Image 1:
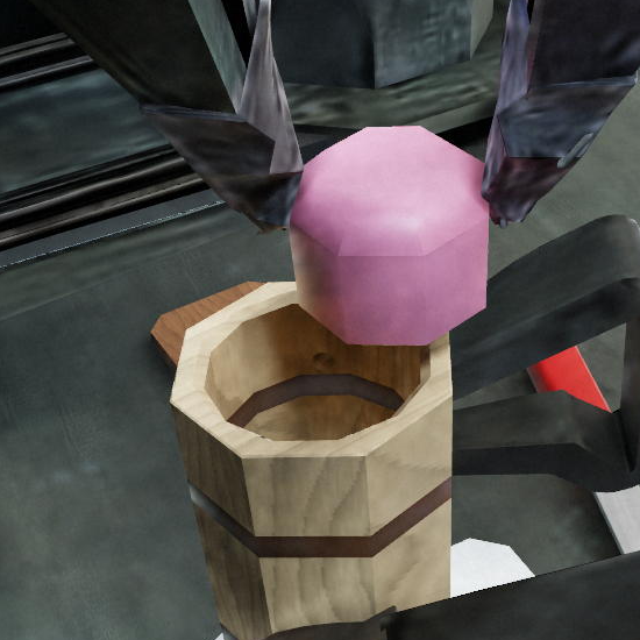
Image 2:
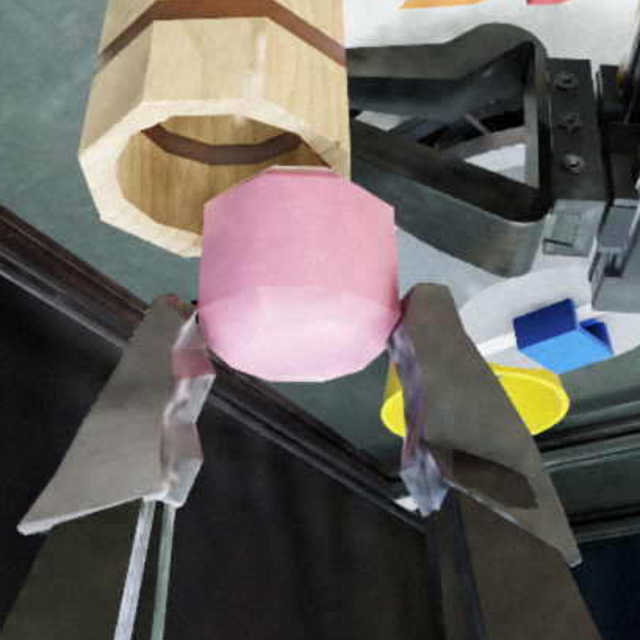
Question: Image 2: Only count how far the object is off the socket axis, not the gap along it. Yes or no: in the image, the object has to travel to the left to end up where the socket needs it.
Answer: Yes
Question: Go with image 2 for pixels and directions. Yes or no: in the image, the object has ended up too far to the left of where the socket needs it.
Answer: No
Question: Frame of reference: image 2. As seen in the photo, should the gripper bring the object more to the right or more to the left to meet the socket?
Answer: It should bring it more to the left.
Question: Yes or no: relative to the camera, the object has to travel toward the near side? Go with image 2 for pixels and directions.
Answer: No
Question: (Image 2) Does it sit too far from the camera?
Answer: No.
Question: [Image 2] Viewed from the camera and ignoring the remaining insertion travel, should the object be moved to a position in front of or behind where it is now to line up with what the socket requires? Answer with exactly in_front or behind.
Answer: behind
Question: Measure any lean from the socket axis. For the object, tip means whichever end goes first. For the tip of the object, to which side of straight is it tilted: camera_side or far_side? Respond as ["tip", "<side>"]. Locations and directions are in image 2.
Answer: ["tip", "camera_side"]
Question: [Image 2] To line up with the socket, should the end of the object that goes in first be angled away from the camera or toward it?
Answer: away
